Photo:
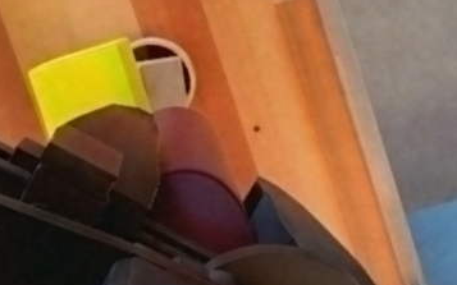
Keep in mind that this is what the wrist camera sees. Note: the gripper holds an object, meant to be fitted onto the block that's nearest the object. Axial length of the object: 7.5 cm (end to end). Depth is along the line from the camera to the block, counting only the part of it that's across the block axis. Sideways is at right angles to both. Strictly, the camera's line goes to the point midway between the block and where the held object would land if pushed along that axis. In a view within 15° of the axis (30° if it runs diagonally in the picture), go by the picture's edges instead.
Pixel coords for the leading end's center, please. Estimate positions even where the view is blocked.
(175, 150)
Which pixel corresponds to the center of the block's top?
(101, 151)
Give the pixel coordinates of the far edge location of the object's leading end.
(159, 191)
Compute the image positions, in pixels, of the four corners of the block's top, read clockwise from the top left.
(25, 71), (116, 42), (176, 230), (87, 254)
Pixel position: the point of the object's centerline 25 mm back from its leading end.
(177, 177)
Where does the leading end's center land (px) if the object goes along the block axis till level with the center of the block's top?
(176, 148)
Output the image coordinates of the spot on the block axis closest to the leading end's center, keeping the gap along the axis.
(100, 154)
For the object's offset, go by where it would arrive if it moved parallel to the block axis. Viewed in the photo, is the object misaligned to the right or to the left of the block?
Right
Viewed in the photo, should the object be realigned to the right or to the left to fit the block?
Left
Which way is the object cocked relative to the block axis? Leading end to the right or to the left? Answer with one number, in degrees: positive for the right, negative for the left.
-3
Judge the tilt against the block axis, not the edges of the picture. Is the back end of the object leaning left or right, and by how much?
Right, 3°
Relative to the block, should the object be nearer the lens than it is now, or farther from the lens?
Farther
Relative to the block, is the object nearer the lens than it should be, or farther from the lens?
Nearer
